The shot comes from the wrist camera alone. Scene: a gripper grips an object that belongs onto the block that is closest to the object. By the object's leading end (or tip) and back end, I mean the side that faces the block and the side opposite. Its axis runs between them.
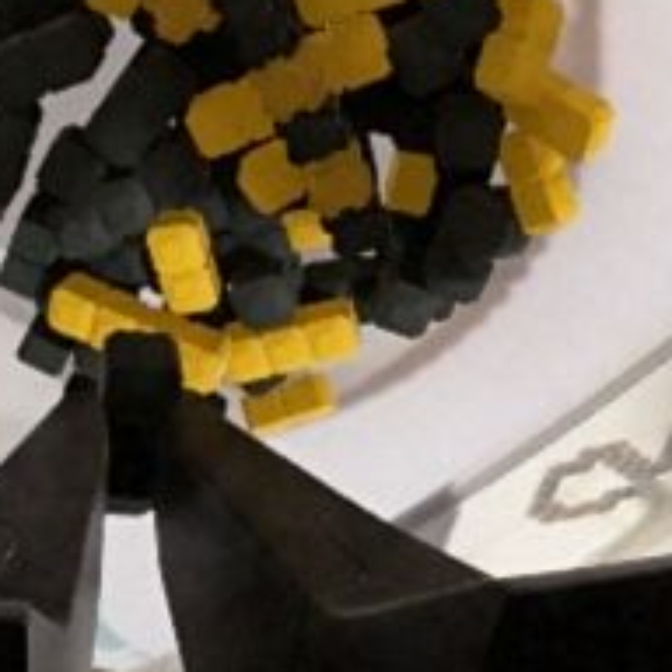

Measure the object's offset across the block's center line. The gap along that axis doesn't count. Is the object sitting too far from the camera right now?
Yes

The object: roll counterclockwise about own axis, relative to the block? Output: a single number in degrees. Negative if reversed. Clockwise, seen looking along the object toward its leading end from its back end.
-25

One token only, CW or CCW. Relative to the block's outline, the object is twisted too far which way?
CW

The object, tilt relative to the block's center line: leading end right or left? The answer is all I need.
Left

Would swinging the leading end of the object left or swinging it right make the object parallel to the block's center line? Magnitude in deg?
15 degrees right

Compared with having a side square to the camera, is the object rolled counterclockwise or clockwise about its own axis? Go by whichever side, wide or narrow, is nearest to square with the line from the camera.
Clockwise

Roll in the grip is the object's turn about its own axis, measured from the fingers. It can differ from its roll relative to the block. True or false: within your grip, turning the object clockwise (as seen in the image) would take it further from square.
True
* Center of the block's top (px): (180, 273)
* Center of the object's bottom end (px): (127, 409)
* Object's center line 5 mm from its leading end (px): (130, 437)
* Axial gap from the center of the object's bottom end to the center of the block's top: 31 mm
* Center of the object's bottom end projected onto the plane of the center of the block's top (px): (168, 275)
